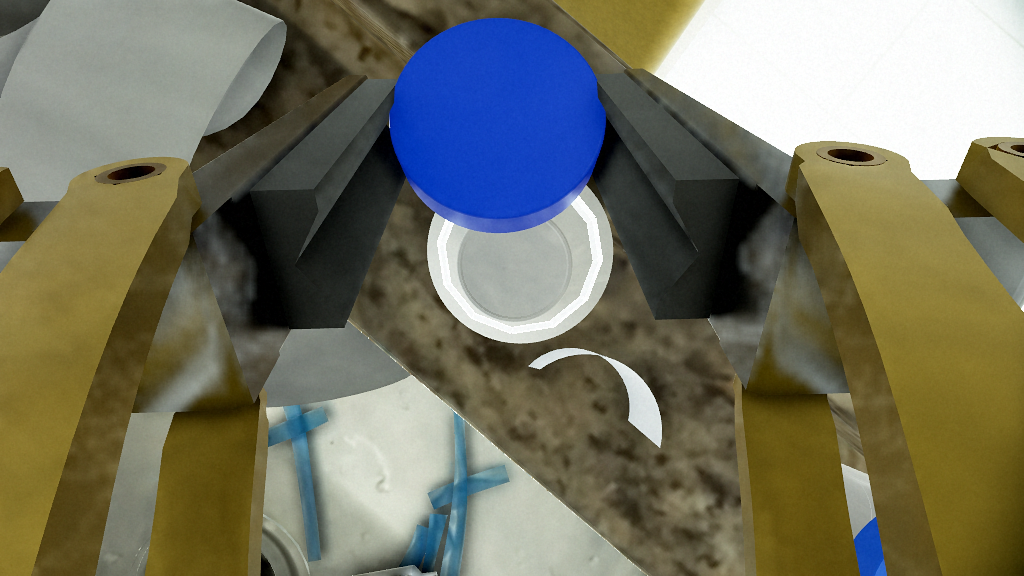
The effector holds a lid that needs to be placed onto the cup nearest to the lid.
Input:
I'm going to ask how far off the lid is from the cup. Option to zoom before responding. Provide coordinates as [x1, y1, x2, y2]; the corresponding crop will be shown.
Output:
[290, 0, 760, 470]
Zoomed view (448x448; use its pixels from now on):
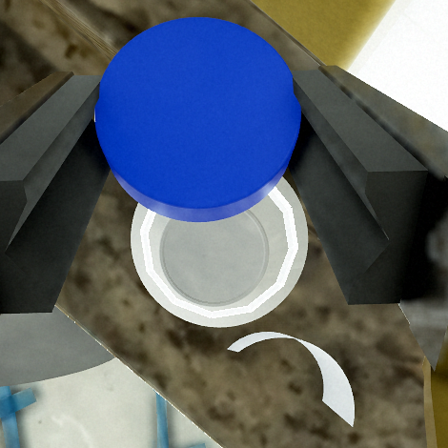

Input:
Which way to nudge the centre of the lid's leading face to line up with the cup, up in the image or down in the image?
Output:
down

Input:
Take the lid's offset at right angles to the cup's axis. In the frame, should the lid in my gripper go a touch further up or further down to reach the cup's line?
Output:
down

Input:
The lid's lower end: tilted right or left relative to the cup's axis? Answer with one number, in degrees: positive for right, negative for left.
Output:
+0.8

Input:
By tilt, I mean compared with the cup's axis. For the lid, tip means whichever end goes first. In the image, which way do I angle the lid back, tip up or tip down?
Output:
Tip up

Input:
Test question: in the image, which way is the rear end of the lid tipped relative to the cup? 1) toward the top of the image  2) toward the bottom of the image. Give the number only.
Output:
1

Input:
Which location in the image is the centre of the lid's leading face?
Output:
(198, 129)

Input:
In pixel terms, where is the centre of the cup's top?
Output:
(219, 239)

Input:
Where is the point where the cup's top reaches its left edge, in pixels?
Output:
(139, 238)

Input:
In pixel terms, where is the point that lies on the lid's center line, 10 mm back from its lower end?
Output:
(197, 108)

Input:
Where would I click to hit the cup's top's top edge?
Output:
(219, 160)

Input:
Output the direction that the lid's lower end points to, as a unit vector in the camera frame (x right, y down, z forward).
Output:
[-0.01, 0.18, 0.98]

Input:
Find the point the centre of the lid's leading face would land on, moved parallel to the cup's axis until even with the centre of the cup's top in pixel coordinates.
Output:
(198, 137)

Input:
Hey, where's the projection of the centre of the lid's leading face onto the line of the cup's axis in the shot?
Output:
(220, 236)

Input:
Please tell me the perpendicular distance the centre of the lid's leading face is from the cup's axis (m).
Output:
0.0260
